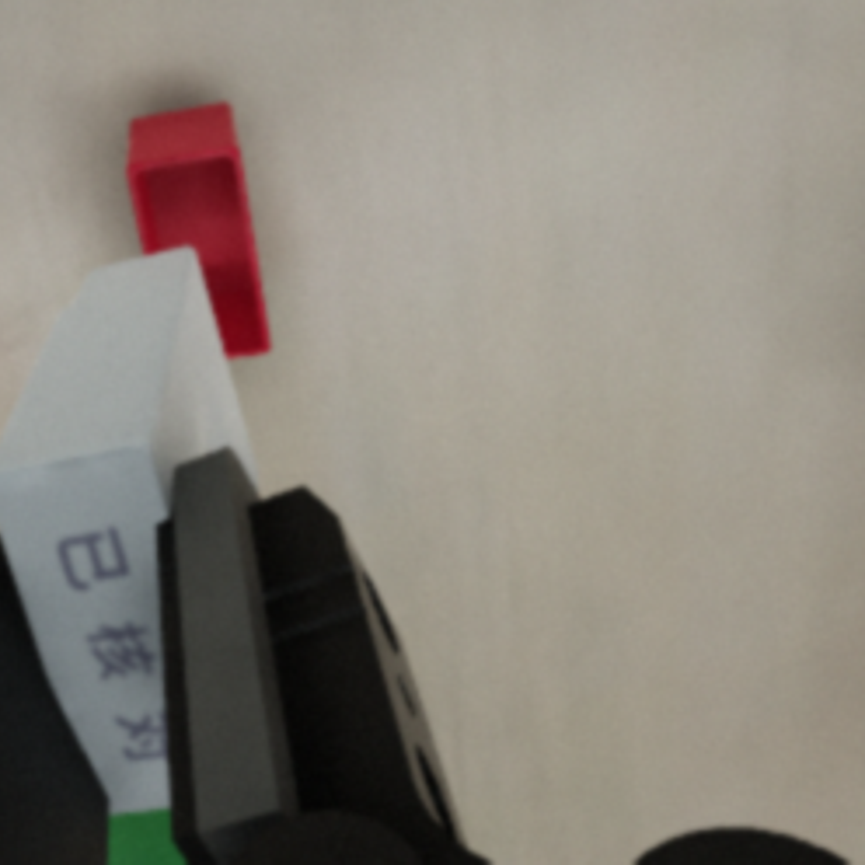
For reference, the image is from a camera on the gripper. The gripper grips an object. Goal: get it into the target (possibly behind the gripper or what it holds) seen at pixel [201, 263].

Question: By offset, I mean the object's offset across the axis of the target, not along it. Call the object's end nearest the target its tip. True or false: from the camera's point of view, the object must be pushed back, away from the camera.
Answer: False
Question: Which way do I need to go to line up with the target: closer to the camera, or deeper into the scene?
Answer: Closer to the camera.
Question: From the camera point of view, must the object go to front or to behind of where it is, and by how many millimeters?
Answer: To front, 3 mm
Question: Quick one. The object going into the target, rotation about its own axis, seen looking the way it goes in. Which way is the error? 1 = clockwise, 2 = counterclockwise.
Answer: 2
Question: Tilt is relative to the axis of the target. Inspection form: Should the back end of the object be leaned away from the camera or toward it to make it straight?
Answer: The back end should be leaned 12.5° away from the camera.
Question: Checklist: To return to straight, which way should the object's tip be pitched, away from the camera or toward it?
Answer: The tip should be pitched 12.5° toward the camera.
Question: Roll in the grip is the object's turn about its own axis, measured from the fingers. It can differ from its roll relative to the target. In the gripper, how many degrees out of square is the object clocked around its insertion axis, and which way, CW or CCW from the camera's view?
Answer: 9.3° CW
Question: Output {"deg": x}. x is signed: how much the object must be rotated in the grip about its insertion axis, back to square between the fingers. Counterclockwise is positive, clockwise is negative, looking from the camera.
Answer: {"deg": 9.3}
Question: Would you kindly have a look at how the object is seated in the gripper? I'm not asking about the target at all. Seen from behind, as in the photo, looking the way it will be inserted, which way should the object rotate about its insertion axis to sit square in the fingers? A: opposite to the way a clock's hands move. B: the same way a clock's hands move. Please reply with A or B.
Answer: A
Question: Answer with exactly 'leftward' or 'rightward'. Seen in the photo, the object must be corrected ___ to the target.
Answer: rightward
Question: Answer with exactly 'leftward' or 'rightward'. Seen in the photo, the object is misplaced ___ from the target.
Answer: leftward
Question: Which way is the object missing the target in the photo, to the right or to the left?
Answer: It's missing it to the left.
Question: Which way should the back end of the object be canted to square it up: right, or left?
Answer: It should be canted right.
